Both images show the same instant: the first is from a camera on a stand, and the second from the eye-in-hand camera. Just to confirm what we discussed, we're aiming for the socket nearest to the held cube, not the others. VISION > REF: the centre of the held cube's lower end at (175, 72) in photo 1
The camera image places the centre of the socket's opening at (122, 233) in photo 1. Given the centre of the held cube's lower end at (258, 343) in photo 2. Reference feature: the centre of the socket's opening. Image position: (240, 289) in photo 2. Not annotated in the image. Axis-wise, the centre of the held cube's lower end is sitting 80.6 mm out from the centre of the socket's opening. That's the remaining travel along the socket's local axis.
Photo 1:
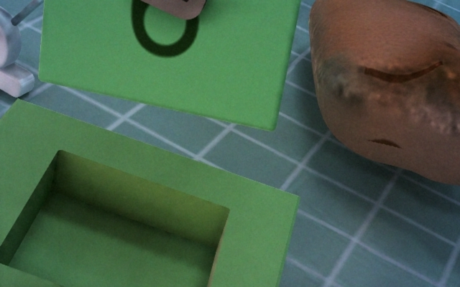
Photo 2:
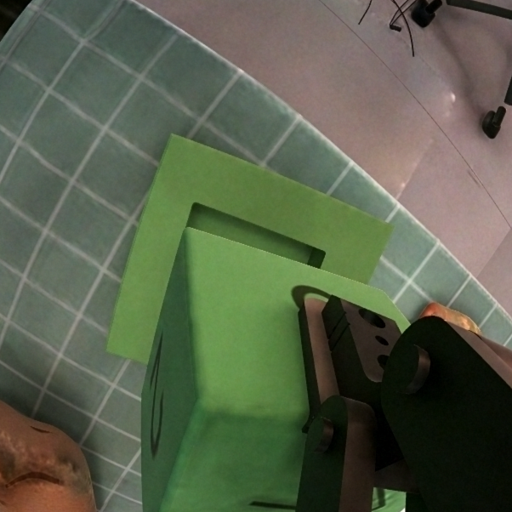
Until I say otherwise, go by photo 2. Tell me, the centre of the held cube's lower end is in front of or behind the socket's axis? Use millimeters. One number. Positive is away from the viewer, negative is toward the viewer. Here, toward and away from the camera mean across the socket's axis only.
-9.6
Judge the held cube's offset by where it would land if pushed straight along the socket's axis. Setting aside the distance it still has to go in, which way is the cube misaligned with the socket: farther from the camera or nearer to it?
Nearer
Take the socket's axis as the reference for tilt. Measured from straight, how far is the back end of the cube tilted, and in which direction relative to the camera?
13°, away from the camera
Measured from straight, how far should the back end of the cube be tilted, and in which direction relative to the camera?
13°, toward the camera
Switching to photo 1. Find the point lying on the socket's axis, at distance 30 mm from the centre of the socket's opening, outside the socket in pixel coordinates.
(137, 173)
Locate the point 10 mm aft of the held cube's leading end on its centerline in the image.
(179, 43)
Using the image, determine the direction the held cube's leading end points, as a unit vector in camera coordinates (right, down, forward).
[-0.16, 0.90, 0.39]
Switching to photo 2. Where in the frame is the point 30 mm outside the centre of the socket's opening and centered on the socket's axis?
(246, 311)
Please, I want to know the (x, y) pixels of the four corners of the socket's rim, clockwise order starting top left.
(194, 201), (331, 253), (281, 363), (152, 326)
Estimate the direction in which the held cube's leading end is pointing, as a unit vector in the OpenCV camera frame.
[-0.26, -0.53, 0.81]
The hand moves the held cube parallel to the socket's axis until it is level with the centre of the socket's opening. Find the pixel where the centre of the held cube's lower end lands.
(237, 273)
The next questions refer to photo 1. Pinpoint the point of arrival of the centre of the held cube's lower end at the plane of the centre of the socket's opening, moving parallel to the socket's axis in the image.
(127, 250)
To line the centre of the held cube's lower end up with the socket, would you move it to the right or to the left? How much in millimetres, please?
3.7 mm left
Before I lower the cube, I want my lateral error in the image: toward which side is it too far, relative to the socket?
The right.
